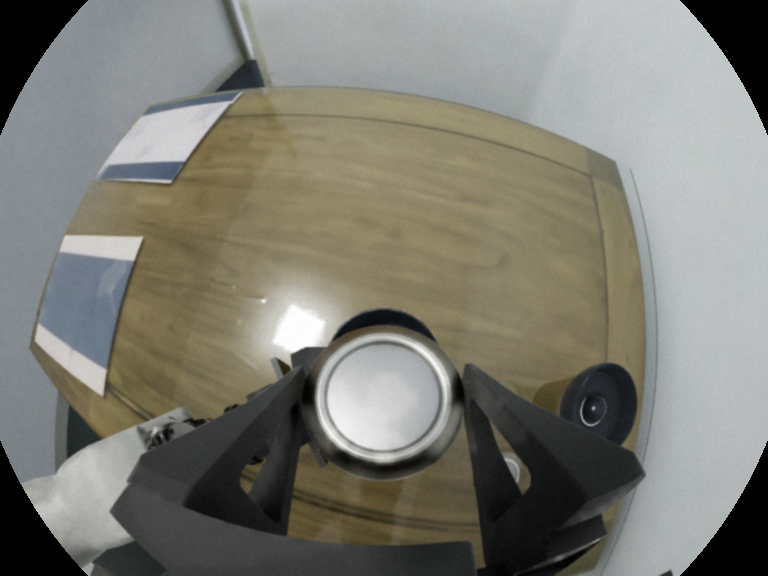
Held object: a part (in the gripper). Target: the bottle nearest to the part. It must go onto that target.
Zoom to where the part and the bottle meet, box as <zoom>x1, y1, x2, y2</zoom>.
<zoom>240, 210, 570, 540</zoom>
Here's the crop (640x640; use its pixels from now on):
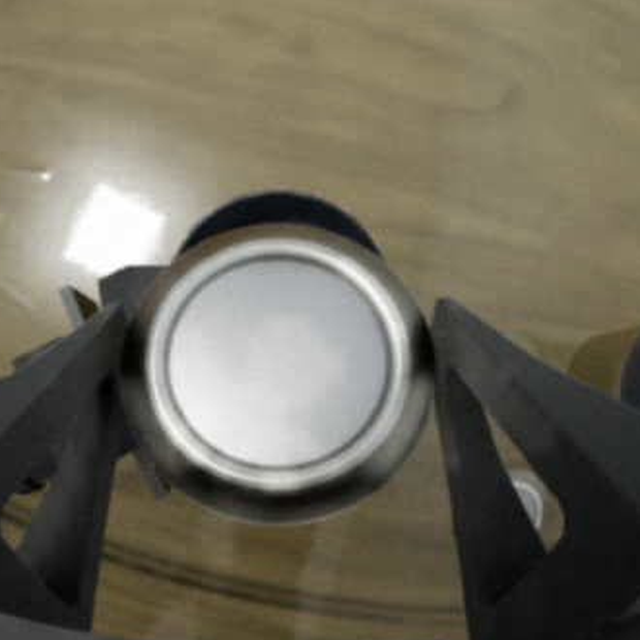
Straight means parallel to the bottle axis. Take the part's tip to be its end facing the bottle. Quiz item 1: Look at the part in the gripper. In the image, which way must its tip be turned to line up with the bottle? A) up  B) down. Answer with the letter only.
A
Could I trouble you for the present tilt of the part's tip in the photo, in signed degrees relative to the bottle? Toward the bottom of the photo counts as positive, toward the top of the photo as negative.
+17°
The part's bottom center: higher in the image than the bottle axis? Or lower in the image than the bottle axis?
Lower
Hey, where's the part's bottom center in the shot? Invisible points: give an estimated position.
(277, 372)
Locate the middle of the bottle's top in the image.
(278, 301)
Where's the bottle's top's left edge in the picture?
(161, 299)
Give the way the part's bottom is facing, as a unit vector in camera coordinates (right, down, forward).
[0.00, 0.58, 0.82]
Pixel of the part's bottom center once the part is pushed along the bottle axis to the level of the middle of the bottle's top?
(279, 365)
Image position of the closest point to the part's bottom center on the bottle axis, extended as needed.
(276, 294)
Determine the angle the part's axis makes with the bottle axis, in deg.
17
